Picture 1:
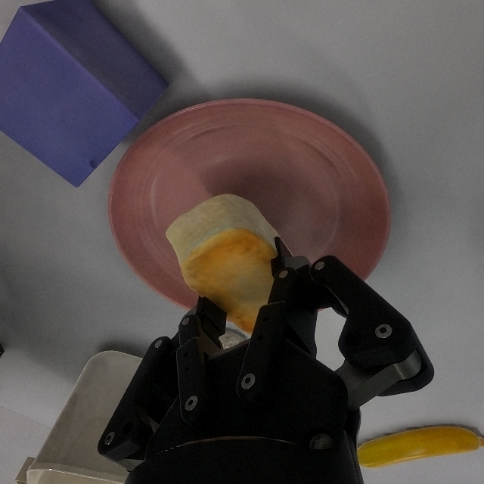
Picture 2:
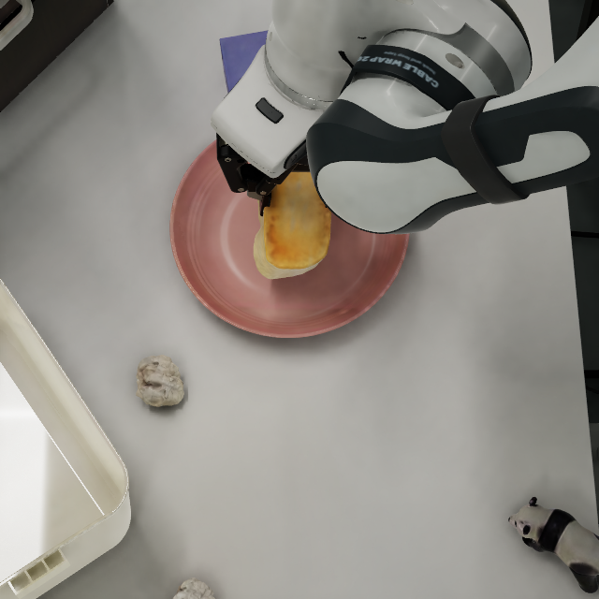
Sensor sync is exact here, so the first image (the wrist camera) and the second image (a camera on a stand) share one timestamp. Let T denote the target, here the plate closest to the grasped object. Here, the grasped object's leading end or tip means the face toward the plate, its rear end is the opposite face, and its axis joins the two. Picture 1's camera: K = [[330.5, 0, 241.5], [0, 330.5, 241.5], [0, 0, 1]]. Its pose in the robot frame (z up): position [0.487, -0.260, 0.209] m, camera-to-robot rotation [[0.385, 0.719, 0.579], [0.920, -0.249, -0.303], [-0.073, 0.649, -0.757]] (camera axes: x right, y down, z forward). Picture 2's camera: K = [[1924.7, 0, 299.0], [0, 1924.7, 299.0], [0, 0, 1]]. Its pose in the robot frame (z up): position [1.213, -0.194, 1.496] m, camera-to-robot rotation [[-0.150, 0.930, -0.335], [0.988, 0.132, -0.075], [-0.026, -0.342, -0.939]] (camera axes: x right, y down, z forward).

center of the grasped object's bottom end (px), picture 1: (243, 255)
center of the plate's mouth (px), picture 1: (245, 241)
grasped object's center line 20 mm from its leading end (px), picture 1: (248, 277)
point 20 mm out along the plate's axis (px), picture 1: (243, 260)
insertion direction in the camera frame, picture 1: [0.07, -0.65, 0.76]
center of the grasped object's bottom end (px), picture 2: (289, 215)
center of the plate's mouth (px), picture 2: (289, 223)
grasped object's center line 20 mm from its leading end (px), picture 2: (292, 209)
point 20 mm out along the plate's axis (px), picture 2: (288, 214)
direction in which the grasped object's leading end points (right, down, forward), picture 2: [-0.15, 0.20, 0.97]
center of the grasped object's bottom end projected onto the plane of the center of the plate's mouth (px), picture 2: (289, 222)
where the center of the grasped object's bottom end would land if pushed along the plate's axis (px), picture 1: (245, 240)

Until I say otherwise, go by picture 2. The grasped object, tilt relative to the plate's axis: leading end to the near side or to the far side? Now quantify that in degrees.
9° to the far side

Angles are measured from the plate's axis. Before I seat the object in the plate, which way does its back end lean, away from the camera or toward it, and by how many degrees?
Toward the camera, by 9 degrees.

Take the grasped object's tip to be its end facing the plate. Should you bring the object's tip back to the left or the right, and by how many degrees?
The right, 9°

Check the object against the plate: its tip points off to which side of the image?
Left

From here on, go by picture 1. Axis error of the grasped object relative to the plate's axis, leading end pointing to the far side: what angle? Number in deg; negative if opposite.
-1

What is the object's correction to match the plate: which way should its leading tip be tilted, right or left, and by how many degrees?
Right, 13 degrees

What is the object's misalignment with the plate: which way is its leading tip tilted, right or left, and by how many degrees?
Left, 13 degrees
